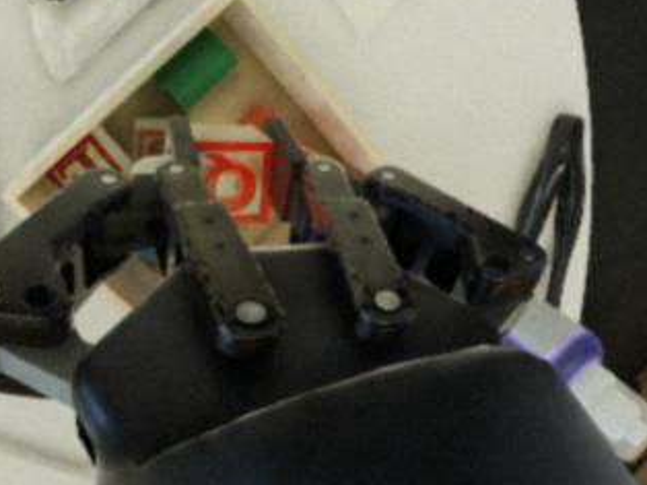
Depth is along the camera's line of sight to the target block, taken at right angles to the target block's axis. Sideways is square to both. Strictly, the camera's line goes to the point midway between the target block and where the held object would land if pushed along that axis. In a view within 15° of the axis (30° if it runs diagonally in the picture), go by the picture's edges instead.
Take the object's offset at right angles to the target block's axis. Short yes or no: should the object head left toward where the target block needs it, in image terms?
Yes
